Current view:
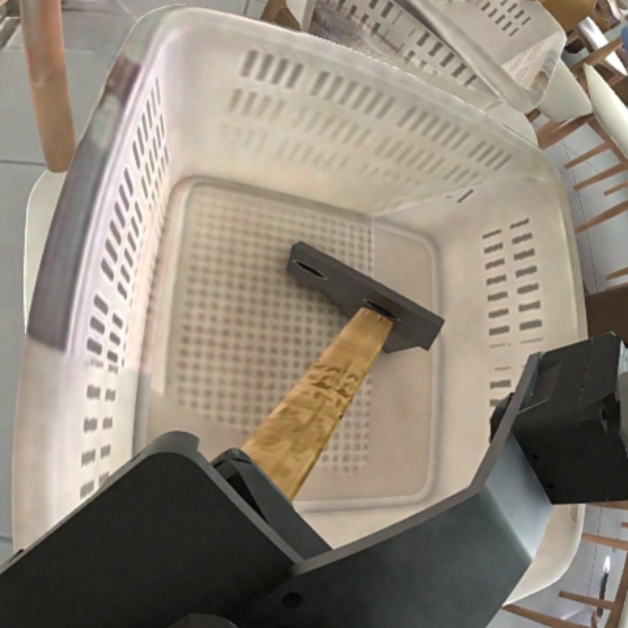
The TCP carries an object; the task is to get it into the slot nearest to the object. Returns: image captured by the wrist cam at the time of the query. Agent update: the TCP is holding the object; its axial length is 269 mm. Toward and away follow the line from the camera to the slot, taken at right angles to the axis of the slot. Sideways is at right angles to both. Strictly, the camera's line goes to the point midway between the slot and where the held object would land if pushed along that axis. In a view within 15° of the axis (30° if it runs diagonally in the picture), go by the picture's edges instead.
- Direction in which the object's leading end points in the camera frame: [0.39, -0.36, 0.85]
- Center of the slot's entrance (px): x=381, y=309
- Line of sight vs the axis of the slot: 33 deg
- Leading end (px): x=378, y=314
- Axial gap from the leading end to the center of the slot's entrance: 5.0 mm
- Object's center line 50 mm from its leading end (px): x=363, y=335
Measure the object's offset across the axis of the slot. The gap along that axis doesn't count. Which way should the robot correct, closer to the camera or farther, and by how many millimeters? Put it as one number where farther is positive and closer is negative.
-3.5 mm
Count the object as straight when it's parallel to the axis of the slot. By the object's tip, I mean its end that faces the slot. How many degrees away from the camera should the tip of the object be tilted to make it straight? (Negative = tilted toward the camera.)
-11°
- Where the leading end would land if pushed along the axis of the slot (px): x=380, y=312
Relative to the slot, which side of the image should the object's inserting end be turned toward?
Right
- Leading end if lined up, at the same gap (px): x=379, y=312
